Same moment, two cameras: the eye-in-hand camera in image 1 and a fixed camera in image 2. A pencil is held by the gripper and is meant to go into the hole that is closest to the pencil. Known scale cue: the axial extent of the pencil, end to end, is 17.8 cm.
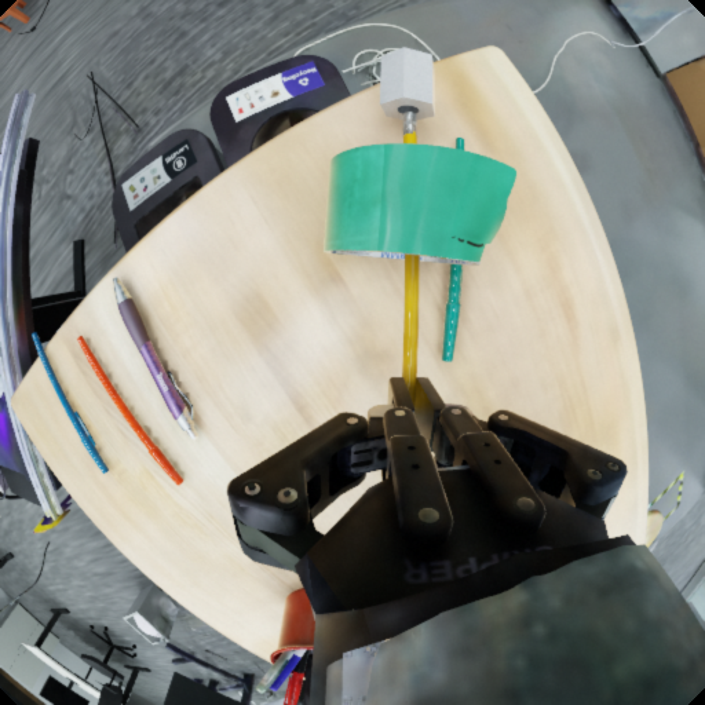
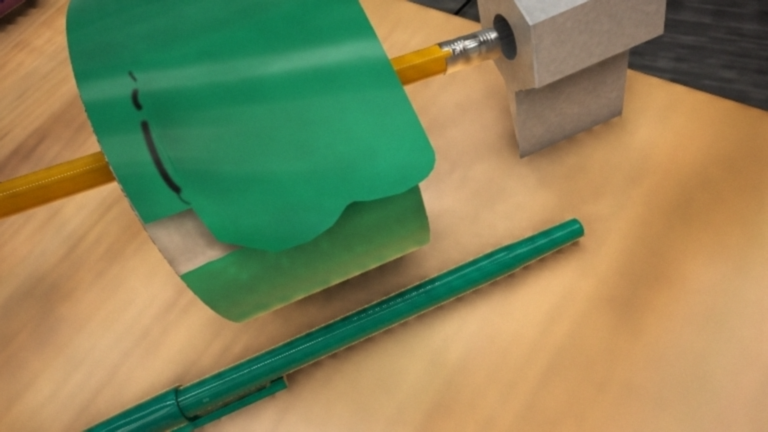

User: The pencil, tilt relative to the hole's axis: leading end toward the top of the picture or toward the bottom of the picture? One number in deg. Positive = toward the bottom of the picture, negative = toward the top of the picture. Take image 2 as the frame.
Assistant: +5
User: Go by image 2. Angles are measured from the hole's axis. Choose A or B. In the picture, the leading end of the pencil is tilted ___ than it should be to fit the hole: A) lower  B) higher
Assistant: A
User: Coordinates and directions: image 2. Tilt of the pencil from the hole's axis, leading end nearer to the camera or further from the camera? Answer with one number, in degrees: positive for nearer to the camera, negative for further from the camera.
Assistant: -7
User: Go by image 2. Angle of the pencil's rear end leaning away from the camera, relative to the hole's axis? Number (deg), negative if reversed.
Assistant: -7
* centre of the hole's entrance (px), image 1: (408, 110)
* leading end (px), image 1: (409, 115)
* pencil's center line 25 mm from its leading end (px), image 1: (410, 151)
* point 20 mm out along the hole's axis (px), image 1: (407, 140)
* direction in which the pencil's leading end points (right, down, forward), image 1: [0.02, -0.99, -0.11]
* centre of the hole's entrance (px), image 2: (504, 37)
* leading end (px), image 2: (493, 43)
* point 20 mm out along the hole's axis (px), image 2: (433, 67)
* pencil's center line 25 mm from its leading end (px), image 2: (403, 72)
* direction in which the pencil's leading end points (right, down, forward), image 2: [0.92, -0.35, 0.19]
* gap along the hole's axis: 4 mm
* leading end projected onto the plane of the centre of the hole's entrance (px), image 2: (505, 37)
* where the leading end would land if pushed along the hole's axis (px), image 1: (409, 109)
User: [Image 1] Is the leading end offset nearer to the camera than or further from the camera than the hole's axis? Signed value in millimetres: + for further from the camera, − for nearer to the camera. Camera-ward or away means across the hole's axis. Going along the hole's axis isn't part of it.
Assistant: 0
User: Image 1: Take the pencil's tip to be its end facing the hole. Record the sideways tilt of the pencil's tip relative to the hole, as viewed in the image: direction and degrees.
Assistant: Left, 3°
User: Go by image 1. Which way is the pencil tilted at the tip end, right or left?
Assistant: Left
